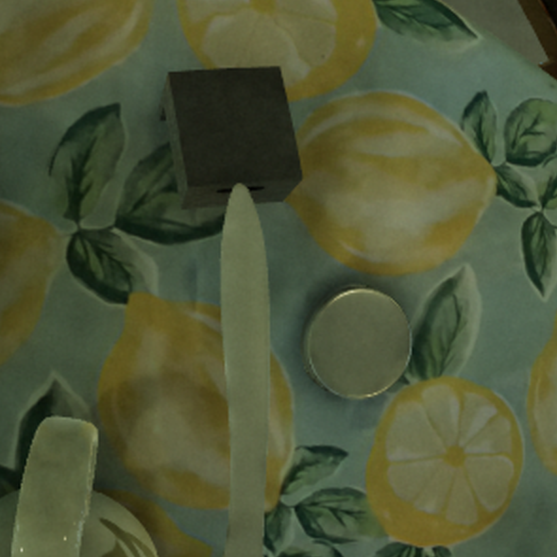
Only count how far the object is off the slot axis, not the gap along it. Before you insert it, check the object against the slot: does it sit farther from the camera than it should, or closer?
Closer
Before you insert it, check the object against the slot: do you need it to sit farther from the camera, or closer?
Farther
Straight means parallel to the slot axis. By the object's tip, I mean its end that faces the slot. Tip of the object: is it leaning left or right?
Right.
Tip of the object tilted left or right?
Right
